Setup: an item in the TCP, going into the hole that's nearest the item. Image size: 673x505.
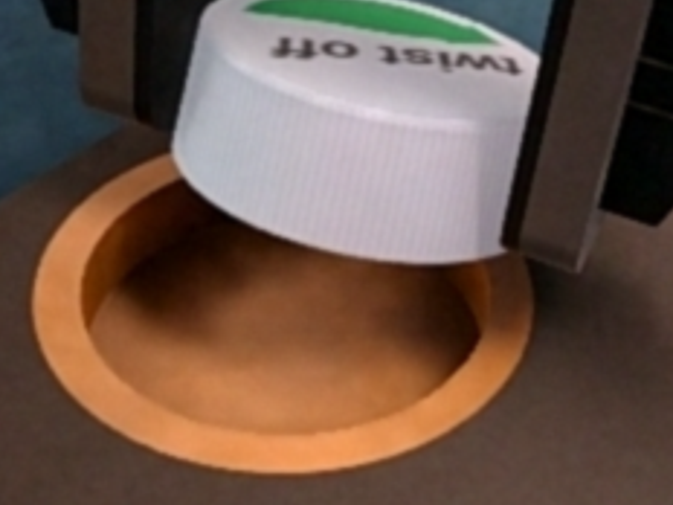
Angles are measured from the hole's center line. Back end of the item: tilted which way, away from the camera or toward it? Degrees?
Away from the camera, 15°
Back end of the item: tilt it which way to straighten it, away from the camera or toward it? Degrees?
Toward the camera, 15°
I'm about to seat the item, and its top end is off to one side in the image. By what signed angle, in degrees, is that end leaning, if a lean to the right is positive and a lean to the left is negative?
9°
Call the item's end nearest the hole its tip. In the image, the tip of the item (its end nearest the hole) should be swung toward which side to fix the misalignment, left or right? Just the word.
right
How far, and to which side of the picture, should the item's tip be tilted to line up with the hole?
9° to the right
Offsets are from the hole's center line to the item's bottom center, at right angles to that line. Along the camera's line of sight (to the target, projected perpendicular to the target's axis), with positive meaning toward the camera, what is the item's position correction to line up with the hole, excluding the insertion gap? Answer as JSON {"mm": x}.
{"mm": 7}
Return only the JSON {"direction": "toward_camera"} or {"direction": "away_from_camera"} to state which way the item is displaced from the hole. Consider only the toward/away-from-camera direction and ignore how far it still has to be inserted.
{"direction": "away_from_camera"}
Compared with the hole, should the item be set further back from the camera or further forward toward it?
Further forward
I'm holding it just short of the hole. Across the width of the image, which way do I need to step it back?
To the left.
